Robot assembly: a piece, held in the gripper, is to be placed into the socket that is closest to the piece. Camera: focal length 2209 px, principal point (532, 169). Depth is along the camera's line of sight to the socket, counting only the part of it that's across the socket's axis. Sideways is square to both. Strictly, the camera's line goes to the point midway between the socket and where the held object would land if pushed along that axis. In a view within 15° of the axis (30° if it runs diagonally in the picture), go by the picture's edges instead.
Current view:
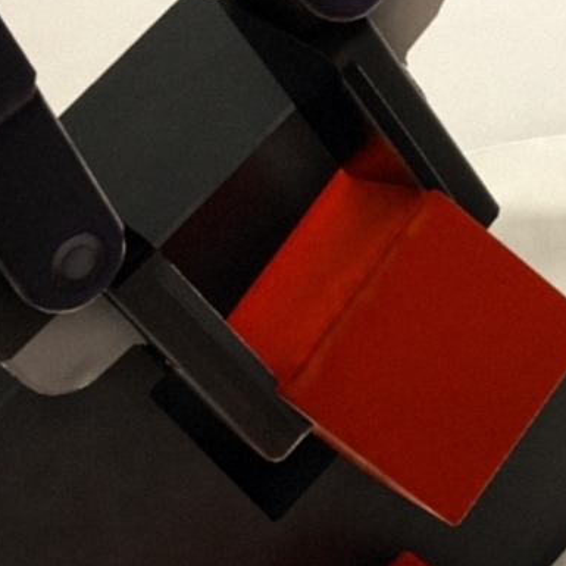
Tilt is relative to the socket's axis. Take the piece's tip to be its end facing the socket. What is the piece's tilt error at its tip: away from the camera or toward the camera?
The tip is off by 15° away from the camera.
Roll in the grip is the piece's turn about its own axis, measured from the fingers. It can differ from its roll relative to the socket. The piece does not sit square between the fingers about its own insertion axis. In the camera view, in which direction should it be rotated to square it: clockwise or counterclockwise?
Clockwise
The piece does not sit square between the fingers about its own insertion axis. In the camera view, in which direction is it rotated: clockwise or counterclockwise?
Counterclockwise
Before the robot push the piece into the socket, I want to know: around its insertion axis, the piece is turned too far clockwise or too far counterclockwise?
Too far counterclockwise
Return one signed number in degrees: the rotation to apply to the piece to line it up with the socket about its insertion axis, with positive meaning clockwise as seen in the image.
8
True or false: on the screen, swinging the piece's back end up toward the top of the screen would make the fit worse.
True
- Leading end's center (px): (356, 319)
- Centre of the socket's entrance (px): (293, 375)
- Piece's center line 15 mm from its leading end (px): (401, 338)
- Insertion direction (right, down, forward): [-0.58, -0.27, 0.77]
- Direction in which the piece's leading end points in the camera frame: [-0.42, -0.09, 0.90]
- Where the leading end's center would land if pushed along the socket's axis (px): (311, 291)
